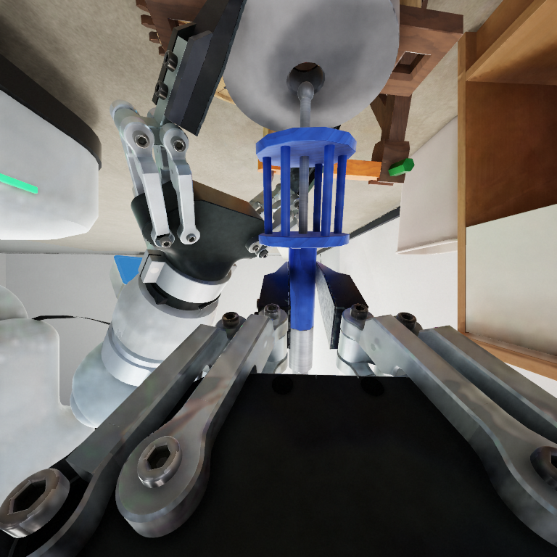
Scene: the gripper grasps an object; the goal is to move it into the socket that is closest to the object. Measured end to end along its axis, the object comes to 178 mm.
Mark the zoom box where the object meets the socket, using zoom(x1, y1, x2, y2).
zoom(260, 10, 390, 140)
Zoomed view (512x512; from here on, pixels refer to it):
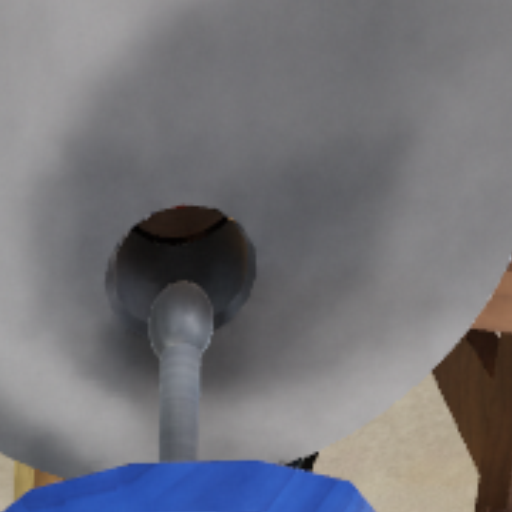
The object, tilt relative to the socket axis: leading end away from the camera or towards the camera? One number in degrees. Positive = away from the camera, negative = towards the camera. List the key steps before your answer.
Leading end at (181, 285)
20 mm back along its center line: (177, 474)
If it were straight, that would be at (180, 450)
The difference has a component of 29.2 px away from the camera
At about 5.53 px/mm, that's 29.2 / 5.53 = 5.3 mm
Its rear end leans asin(5.3 / 20) = 15° that way, so its leading end points towards the camera
Answer: -15
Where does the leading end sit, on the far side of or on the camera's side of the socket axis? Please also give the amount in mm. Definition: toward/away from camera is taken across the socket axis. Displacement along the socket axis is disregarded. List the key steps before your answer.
Leading end at (181, 285), socket at (180, 279)
Gap along the axis ≈ 2.5 mm
Pushed straight in, it lands at (181, 264)
Its miss has a component of 14.3 px towards the camera
Scale that way ≈ 7.42 px/mm
Offset = 14.3 / 7.42 = 1.9 mm
Answer: 1.9 mm to the camera's side
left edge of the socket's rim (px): (110, 286)
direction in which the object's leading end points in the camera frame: [-0.01, -0.96, -0.27]
